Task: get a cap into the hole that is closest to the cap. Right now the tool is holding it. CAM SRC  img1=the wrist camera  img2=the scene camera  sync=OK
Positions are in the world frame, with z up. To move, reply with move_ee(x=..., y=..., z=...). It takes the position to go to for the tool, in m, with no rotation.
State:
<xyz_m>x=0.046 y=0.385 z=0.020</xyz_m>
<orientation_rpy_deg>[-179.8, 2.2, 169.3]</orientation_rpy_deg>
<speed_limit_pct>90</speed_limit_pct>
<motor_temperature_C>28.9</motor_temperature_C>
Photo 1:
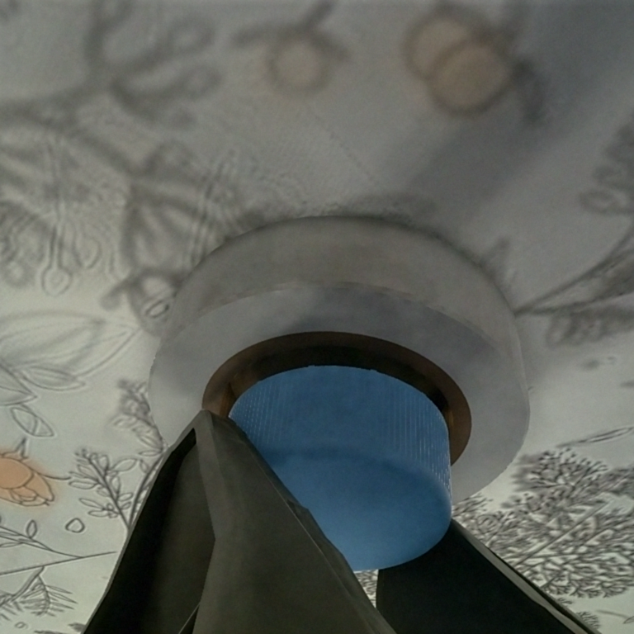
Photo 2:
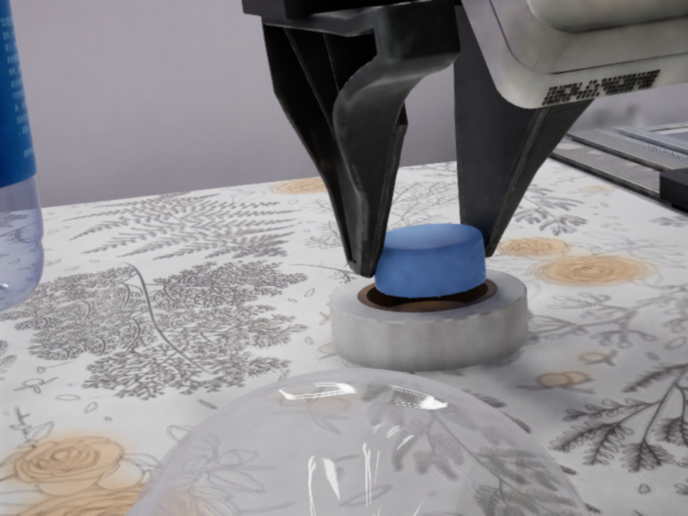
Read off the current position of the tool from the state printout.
x=0.046 y=0.385 z=0.020
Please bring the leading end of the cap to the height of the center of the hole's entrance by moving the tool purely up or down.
move_ee(x=0.046, y=0.385, z=0.017)
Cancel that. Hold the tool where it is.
move_ee(x=0.046, y=0.385, z=0.020)
